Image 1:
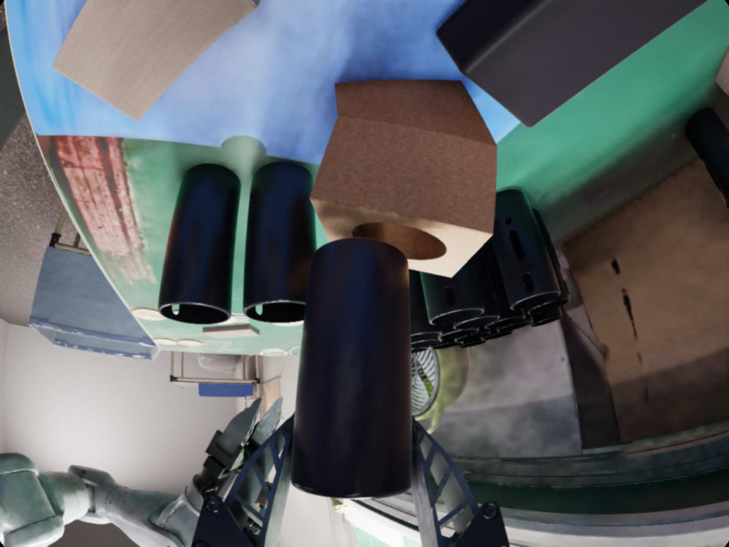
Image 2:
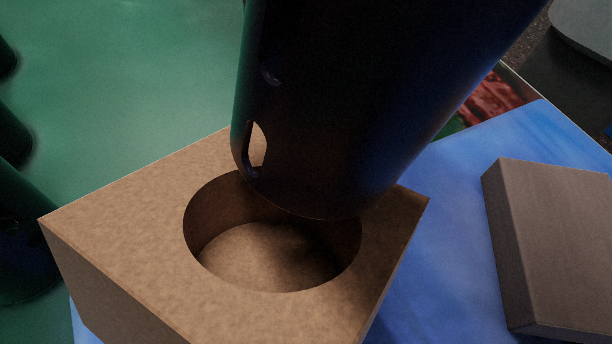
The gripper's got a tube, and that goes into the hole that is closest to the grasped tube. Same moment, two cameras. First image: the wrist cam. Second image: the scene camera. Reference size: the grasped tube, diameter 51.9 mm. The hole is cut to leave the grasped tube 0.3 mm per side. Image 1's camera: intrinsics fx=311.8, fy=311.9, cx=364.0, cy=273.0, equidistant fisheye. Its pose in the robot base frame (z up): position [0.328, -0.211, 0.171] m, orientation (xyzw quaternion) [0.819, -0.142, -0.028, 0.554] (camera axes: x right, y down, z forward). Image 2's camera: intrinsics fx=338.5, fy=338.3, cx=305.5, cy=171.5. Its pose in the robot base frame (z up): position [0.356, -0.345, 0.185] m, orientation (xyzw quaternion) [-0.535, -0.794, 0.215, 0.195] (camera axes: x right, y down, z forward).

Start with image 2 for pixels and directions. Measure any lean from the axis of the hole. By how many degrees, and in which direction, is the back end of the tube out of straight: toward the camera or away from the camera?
17.5°, toward the camera
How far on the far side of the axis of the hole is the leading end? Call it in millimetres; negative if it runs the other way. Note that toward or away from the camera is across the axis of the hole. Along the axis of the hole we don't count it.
+16.1
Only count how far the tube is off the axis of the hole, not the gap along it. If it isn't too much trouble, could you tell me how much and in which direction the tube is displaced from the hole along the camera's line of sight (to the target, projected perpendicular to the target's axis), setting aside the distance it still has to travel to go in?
16.1 mm away from the camera
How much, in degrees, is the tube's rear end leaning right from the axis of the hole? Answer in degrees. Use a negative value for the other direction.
+8.5
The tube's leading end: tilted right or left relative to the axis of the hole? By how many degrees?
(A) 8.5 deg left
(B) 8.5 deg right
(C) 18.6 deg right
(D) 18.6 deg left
A
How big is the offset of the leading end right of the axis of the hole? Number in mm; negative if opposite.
+8.6
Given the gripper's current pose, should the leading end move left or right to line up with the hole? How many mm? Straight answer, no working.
Left, 8.6 mm
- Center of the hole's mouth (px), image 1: (398, 243)
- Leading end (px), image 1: (359, 265)
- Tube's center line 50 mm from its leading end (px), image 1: (355, 356)
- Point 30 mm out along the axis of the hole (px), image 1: (387, 296)
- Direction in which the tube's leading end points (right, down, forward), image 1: [0.03, -0.87, 0.49]
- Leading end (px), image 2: (314, 146)
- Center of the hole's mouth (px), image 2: (275, 216)
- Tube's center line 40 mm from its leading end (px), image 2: (364, 32)
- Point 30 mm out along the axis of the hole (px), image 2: (285, 128)
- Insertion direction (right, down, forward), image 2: [-0.13, 0.81, 0.57]
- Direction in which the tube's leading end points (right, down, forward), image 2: [-0.25, 0.57, 0.78]
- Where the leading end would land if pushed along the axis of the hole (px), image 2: (307, 187)
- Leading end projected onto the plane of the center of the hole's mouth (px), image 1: (366, 236)
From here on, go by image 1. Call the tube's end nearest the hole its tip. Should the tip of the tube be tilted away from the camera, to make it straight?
No
